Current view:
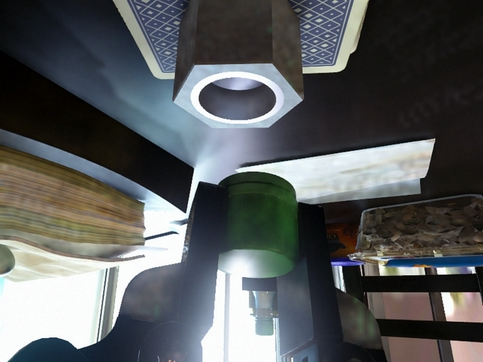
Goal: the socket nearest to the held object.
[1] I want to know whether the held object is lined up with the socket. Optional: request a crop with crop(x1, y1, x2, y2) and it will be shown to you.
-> crop(100, 0, 400, 300)
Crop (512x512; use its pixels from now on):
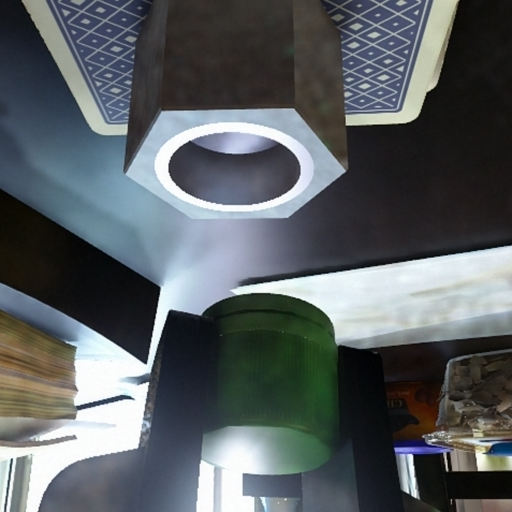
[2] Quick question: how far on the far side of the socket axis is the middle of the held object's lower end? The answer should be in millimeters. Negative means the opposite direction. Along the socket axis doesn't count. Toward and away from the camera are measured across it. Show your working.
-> Leading end at [265, 332], socket at [234, 172]
Gap along the axis ≈ 33.4 mm
Pushed straight in, it lands at [265, 173]
Its miss has a component of 0.2 px to the far side
Scale that way ≈ 2.74 px/mm
Offset = 0.2 / 2.74 = 0.1 mm
Answer: 0.1
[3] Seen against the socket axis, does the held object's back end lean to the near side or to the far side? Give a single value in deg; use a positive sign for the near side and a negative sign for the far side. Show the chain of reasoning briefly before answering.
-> If it were straight, the held object would be seen about 74° from end-on
It's seen about 58° from end-on
Its back end leans 74 - 58 = 16° to the near side, so its leading end points to the far side
Answer: 16
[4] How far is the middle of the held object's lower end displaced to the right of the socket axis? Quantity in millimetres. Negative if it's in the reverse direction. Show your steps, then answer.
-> Leading end at [265, 332], socket at [234, 172]
Gap along the axis ≈ 33.4 mm
Pushed straight in, it lands at [265, 173]
Its miss has a component of 30.8 px right
Scale that way ≈ 4.96 px/mm
Offset = 30.8 / 4.96 = 6.2 mm
Answer: 6.2
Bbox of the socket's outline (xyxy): [168, 131, 300, 205]
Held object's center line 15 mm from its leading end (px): [262, 408]
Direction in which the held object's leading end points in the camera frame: [0.06, -0.83, 0.56]
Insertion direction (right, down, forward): [0.01, -0.95, 0.32]
